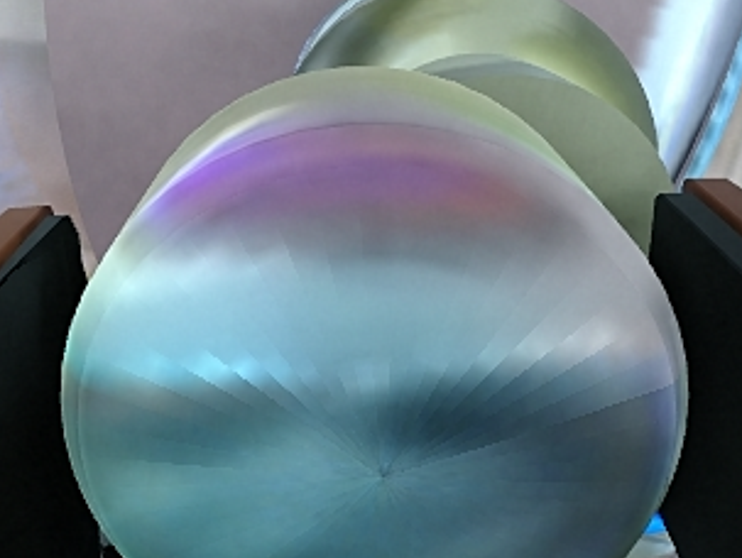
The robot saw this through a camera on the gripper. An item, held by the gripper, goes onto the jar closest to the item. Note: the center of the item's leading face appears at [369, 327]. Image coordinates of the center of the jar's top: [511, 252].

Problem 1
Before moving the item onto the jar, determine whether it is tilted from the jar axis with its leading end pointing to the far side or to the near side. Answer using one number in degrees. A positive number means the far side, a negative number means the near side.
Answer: -1.3

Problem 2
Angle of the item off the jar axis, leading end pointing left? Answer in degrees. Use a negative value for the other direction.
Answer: 0.7
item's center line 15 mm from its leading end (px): [374, 416]
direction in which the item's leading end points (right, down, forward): [-0.02, -0.40, 0.92]
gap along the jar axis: 1.02 cm
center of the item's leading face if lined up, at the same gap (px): [530, 290]
